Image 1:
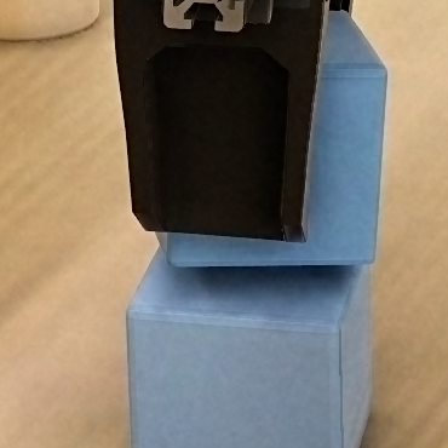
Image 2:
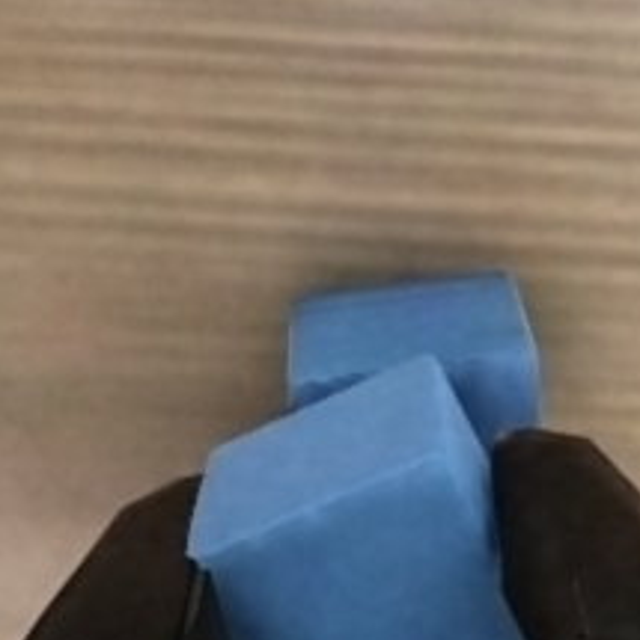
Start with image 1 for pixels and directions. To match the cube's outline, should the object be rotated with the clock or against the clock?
with
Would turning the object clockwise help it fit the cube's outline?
Yes.
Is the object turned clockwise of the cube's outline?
No.
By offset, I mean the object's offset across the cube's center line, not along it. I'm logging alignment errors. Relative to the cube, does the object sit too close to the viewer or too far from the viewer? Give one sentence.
It sits too far from the viewer.
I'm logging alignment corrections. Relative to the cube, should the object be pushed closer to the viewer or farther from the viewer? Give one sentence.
It should be pushed closer to the viewer.
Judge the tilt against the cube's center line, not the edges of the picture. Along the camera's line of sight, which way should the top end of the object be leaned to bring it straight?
Toward the camera
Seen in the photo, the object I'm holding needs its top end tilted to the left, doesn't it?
Yes
